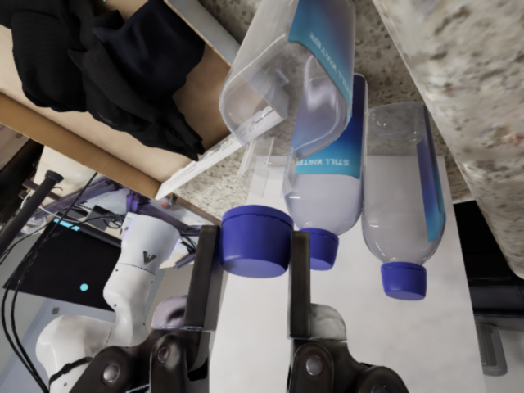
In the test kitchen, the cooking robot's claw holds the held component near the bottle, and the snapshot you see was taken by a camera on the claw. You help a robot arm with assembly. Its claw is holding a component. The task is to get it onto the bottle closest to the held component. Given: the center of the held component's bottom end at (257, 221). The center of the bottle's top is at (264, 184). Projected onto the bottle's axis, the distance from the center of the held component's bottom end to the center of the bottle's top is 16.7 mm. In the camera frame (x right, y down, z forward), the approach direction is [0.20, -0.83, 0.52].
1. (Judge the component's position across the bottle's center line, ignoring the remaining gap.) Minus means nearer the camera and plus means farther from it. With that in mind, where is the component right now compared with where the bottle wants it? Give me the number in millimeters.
+5.1 mm

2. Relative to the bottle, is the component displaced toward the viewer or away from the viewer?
Away from the viewer

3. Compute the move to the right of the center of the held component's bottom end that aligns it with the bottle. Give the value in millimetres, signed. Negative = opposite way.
-1.0

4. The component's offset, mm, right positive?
1.0 mm

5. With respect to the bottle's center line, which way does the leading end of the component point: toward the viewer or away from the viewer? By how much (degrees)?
1.4° away

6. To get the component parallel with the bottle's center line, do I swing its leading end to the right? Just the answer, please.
yes

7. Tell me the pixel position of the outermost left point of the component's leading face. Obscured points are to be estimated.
(221, 217)

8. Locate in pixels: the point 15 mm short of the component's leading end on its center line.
(255, 254)

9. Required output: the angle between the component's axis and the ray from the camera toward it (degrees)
63.3

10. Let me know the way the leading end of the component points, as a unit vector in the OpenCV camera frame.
[0.07, -0.84, 0.53]

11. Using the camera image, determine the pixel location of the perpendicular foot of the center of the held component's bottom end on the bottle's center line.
(256, 215)

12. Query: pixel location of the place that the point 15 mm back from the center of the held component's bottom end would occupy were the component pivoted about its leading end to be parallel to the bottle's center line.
(250, 253)
